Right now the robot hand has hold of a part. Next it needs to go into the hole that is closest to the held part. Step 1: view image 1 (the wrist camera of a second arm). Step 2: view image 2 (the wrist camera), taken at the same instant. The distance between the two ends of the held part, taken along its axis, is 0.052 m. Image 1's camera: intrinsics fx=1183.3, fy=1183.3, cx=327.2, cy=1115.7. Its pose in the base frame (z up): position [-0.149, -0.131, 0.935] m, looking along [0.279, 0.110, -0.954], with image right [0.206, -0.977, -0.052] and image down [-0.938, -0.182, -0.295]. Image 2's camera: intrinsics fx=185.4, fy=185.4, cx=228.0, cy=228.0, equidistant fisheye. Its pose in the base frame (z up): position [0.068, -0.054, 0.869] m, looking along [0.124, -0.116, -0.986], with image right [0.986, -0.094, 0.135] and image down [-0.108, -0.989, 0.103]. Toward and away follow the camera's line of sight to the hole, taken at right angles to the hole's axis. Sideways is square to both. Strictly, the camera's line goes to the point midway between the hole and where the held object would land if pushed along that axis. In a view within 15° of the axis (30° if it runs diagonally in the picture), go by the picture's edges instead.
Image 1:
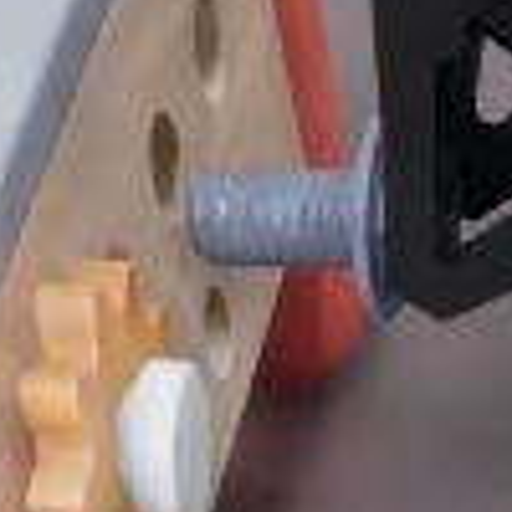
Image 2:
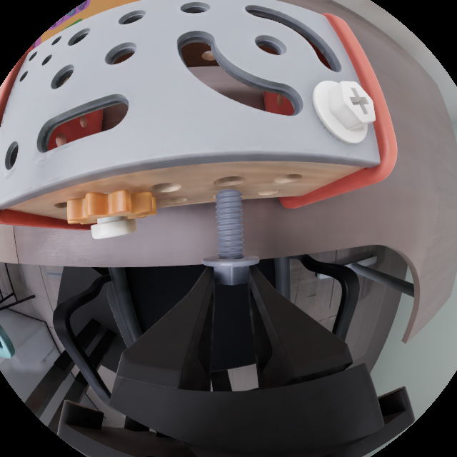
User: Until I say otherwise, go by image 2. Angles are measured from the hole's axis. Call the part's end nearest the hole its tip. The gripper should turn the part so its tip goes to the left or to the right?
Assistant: So the tip goes to the left.
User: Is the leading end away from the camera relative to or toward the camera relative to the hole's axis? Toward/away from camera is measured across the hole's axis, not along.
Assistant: away
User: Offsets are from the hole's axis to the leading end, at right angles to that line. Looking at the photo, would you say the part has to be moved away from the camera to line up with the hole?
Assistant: No
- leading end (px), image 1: (200,216)
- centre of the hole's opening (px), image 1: (168,169)
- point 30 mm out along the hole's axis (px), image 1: (313,157)
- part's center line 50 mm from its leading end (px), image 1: (436,217)
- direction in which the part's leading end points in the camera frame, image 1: [-0.94, -0.21, 0.28]
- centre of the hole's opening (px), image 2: (229,181)
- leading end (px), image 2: (229,191)
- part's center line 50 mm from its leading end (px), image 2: (232,277)
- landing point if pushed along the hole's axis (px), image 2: (228,186)
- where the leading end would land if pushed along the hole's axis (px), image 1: (184,217)
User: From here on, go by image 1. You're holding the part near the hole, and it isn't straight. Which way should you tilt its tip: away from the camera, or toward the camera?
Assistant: toward
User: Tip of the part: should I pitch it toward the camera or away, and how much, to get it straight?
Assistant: Toward, 4°
